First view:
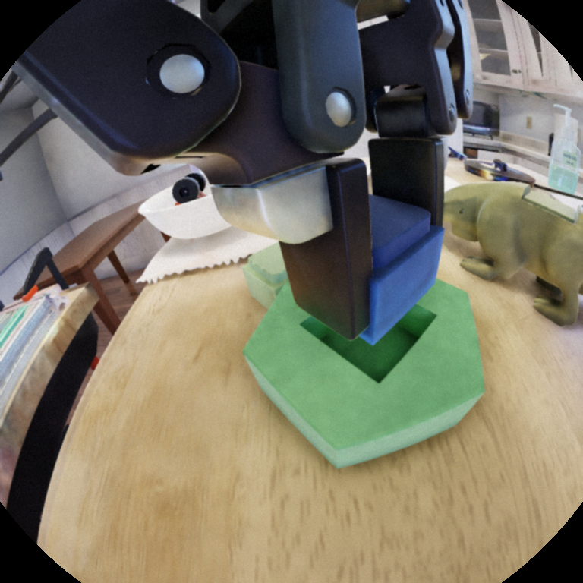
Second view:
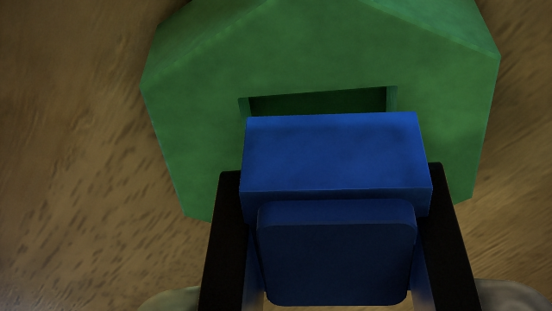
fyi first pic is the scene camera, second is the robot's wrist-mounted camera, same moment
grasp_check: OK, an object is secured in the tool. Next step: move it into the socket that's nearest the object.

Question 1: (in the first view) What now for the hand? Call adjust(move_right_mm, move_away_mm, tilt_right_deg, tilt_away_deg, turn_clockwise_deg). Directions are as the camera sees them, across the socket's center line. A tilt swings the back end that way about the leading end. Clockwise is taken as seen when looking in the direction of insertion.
adjust(1.9, -3.7, 0, 2, -2)
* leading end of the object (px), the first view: x=366, y=286
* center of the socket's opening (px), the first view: x=370, y=320
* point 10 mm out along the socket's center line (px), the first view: x=371, y=296
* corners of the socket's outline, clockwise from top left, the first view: x=298, y=324, x=363, y=278, x=437, y=315, x=378, y=383
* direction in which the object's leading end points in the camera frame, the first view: [0.18, 0.76, 0.62]
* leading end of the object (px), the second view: x=330, y=170
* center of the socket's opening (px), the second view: x=320, y=148
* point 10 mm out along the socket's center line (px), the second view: x=322, y=181
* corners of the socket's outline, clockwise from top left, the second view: x=237, y=97, x=397, y=85, x=391, y=192, x=257, y=200
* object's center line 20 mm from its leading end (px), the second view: x=334, y=250
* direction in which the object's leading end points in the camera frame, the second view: [0.04, -0.71, 0.70]
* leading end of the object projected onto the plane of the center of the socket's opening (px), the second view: x=328, y=136
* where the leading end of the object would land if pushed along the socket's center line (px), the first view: x=365, y=312
